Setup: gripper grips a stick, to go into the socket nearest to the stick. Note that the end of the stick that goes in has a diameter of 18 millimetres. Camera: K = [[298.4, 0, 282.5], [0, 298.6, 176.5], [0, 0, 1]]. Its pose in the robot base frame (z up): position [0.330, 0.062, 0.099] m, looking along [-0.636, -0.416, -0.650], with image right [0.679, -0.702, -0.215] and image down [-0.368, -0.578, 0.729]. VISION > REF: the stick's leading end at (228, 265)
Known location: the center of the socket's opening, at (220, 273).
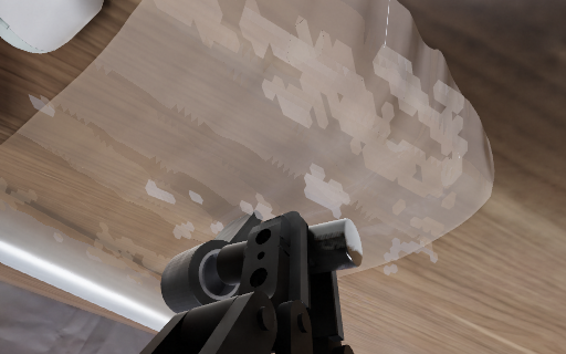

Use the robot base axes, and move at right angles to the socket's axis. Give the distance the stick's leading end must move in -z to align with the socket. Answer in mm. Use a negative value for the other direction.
-2
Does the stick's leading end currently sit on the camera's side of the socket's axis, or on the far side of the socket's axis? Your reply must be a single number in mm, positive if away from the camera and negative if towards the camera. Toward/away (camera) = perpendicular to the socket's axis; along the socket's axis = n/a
0
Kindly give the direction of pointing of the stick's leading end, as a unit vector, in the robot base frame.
[-0.97, 0.24, 0.08]
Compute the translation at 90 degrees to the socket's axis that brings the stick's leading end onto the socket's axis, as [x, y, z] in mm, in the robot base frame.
[0.0, -2.0, 1.9]
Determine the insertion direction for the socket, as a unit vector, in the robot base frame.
[-1.00, 0.00, 0.00]
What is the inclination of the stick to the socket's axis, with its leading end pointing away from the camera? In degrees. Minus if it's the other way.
-14
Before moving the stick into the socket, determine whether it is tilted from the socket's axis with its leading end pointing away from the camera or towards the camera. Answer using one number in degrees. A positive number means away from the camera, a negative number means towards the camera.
-14
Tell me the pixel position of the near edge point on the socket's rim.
(202, 279)
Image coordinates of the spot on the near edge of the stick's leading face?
(215, 269)
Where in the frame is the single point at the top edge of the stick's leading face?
(225, 245)
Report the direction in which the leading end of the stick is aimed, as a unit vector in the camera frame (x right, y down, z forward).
[-0.84, 0.28, 0.46]
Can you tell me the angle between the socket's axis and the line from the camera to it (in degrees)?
33 degrees
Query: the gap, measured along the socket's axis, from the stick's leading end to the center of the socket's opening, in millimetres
8 mm
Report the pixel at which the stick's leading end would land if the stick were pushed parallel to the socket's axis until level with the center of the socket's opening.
(219, 268)
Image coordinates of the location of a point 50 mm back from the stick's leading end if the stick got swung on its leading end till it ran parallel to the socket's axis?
(306, 240)
